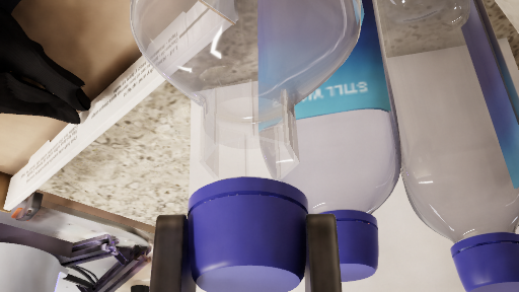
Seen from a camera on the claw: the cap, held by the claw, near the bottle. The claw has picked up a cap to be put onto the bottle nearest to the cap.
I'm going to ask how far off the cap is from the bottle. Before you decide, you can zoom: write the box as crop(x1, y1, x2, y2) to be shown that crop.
crop(130, 72, 350, 292)
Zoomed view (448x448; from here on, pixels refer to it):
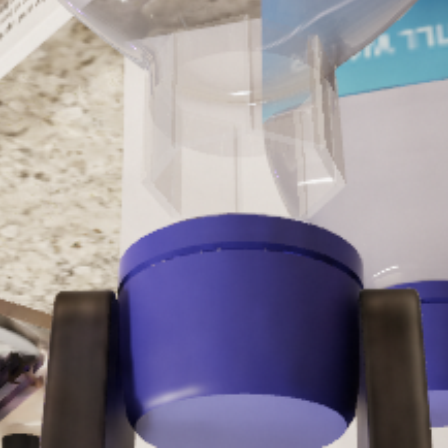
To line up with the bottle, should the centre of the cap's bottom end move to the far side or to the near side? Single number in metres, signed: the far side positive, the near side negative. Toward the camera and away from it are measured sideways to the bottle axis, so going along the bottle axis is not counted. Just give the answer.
-0.008
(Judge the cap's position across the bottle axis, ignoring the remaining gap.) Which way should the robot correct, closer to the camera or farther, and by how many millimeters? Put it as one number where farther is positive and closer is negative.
-8 mm
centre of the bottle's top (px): (244, 184)
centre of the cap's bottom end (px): (241, 266)
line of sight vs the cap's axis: 63.7 deg
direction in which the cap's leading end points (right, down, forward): [-0.01, -0.84, 0.54]
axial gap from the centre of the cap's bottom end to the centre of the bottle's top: 0.008 m
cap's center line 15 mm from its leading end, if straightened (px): (243, 378)
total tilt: 1.3 deg
